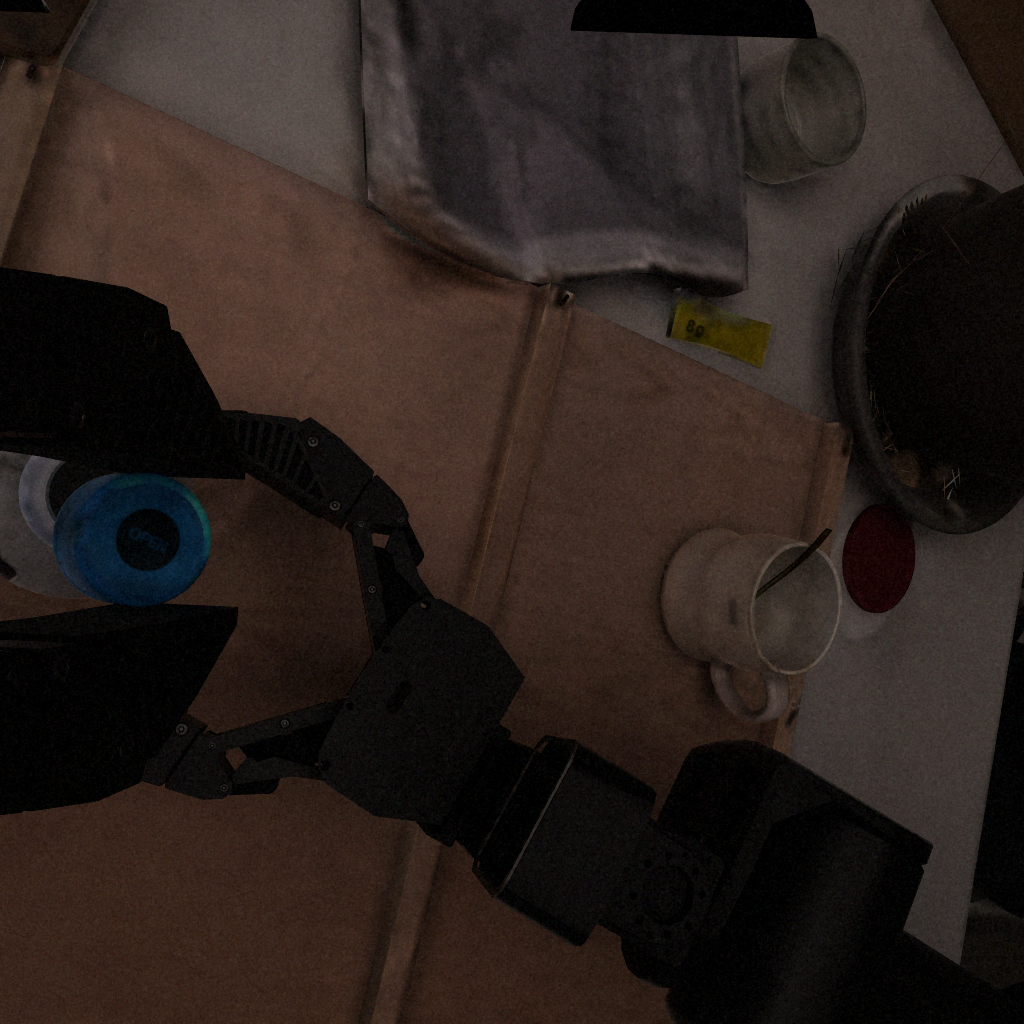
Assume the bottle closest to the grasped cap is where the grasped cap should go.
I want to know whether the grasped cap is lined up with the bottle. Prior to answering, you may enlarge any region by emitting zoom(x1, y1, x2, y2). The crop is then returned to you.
zoom(0, 340, 340, 680)
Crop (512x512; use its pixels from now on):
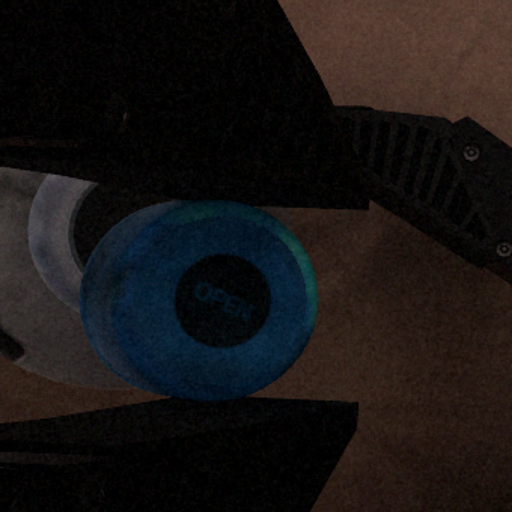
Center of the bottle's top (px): (148, 234)
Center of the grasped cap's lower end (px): (185, 298)
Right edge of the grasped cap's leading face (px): (282, 294)
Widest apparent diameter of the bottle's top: 169 px
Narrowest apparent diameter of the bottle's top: 152 px
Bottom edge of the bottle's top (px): (150, 310)
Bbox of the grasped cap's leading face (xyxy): [78, 201, 282, 395]
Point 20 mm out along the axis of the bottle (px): (163, 237)
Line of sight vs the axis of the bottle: 5.9°
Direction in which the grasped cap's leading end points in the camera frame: [-0.67, 0.00, 0.74]
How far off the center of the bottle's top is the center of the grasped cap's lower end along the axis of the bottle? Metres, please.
Hard to tell when looking along the axis: roughly 0.0050 to 0.0300 m. A look from the side would settle it.
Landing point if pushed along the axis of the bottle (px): (176, 293)
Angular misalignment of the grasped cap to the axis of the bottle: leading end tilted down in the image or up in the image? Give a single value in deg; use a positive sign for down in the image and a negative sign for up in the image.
2.1
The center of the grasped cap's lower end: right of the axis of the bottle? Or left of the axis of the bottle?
Right
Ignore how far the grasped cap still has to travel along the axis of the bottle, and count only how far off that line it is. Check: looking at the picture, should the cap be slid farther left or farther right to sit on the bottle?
Farther left
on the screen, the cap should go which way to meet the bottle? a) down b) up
b
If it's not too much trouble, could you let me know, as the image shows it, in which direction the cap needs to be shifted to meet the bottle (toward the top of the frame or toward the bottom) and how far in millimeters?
Toward the top of the frame, 10.0 mm
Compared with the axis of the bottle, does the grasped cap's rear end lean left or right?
Right
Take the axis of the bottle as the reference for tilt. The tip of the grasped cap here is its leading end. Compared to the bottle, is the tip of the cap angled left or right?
Left.
